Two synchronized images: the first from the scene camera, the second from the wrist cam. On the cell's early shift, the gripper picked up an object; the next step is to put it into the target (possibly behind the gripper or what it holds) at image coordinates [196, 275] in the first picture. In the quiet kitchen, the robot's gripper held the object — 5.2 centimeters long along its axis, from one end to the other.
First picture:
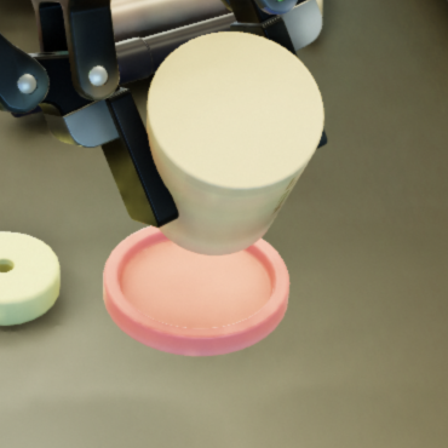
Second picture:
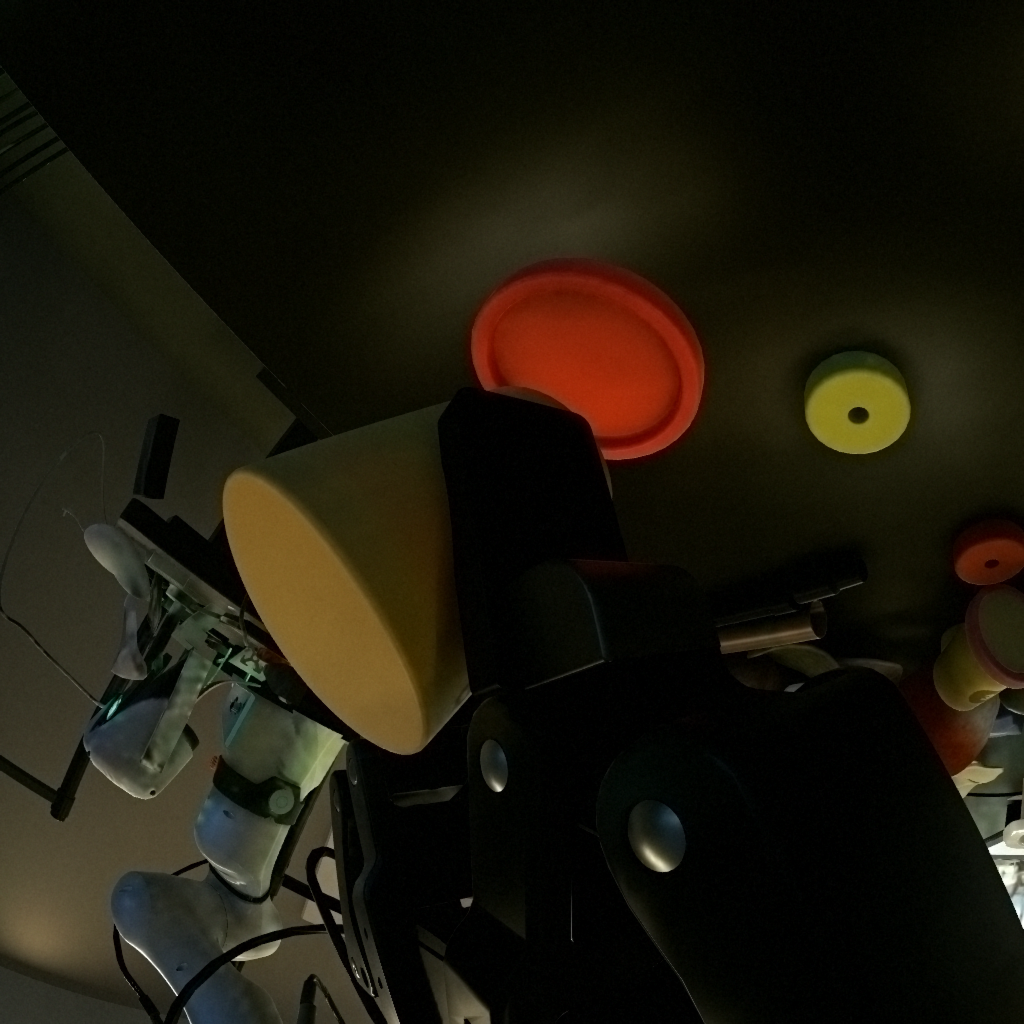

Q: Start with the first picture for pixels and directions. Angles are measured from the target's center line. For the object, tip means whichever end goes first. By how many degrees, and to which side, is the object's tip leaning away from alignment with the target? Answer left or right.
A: 6 degrees, left

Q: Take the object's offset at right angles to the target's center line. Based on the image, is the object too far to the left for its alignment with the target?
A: No

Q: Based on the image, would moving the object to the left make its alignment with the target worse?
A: No

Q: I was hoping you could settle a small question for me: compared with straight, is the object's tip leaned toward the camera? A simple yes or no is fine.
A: No

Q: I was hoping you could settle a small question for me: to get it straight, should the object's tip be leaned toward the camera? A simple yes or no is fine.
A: Yes

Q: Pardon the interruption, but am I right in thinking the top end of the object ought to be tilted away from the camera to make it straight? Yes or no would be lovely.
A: Yes

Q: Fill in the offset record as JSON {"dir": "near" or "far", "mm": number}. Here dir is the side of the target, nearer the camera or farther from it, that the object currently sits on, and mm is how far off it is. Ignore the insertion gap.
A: {"dir": "far", "mm": 2}

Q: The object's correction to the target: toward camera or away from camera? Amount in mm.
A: Toward camera, 2 mm.

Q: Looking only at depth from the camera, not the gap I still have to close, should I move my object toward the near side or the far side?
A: Toward the near side.
